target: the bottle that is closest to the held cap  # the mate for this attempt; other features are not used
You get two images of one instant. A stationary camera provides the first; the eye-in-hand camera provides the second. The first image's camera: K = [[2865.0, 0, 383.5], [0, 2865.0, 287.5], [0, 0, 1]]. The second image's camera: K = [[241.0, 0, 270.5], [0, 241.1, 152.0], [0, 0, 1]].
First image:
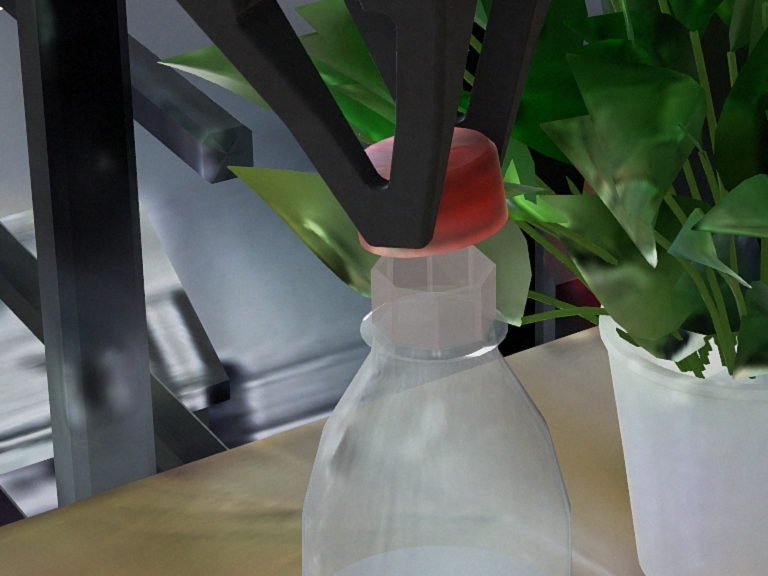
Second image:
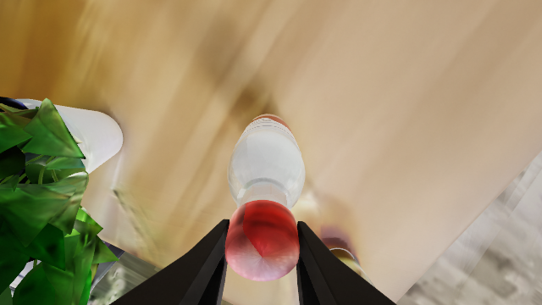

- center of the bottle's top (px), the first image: (433, 266)
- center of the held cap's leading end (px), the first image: (433, 226)
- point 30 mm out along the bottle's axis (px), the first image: (432, 141)
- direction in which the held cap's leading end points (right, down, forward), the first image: [0.18, 0.90, 0.39]
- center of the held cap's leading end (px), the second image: (263, 227)
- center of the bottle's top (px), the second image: (263, 217)
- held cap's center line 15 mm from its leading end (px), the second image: (262, 253)
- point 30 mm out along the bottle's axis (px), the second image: (261, 256)
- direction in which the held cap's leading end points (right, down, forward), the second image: [-0.01, -0.42, 0.91]
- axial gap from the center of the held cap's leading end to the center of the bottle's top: 10.0 mm
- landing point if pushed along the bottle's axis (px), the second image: (263, 216)
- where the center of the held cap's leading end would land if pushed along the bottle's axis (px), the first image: (434, 267)

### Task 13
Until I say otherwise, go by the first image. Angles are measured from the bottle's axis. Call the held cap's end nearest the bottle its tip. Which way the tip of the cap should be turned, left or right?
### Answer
It should be turned to the left.

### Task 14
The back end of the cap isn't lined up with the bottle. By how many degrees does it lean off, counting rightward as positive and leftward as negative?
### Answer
-9°

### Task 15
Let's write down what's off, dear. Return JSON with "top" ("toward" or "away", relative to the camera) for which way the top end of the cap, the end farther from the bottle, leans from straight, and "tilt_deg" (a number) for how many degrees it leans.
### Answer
{"top": "away", "tilt_deg": 4}

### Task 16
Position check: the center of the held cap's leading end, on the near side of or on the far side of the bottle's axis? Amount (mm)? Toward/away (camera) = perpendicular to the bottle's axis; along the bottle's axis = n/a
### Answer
near side, 0.3 mm

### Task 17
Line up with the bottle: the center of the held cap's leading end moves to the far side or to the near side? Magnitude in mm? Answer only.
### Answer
far side, 0.3 mm

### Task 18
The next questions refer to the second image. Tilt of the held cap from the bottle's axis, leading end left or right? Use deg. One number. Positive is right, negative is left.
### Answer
-1
